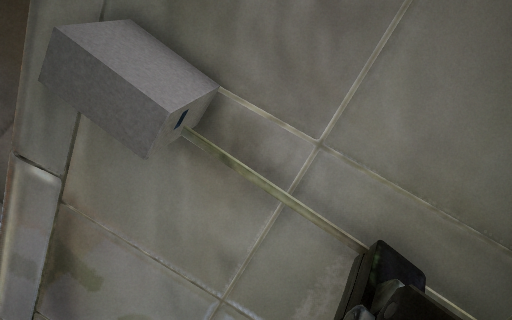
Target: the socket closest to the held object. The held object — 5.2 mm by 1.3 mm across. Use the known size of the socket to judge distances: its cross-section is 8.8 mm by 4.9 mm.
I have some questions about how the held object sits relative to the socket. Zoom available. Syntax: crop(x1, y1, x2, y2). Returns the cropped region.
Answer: crop(150, 90, 250, 190)
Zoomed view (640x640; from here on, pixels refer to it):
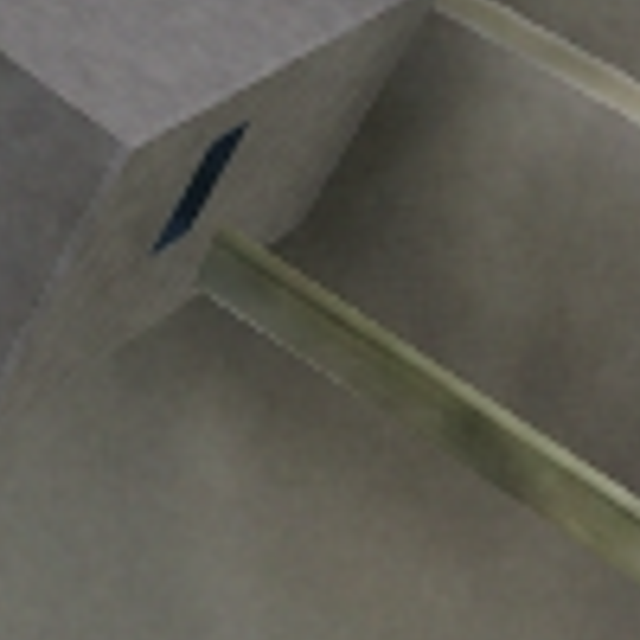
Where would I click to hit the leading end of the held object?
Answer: [208, 255]
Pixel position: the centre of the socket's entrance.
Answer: [200, 188]
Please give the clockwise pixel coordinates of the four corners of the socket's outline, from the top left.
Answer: [212, 142], [250, 120], [188, 230], [149, 255]
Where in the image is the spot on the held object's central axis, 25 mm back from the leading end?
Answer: [564, 491]
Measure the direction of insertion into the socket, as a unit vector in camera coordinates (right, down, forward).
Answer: [-0.80, -0.60, 0.01]
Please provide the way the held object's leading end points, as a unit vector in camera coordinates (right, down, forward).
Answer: [-0.83, -0.56, -0.05]
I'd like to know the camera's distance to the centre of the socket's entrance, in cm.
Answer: 14.8 cm
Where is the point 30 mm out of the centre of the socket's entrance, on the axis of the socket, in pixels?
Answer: [603, 489]
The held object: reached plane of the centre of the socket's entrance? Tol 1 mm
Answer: No
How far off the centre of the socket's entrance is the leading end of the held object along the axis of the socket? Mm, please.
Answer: 3 mm
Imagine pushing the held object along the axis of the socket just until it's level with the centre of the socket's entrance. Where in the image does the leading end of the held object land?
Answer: [163, 221]
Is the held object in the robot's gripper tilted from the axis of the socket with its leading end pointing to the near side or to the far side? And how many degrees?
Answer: Near side, 4°
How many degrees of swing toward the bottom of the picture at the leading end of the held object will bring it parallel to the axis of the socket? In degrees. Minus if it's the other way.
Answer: -3
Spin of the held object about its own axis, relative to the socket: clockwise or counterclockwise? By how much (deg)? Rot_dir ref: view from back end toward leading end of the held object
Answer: Unclear from this view: probably between 6° counterclockwise and 40° counterclockwise. A closer look or another angle would help.
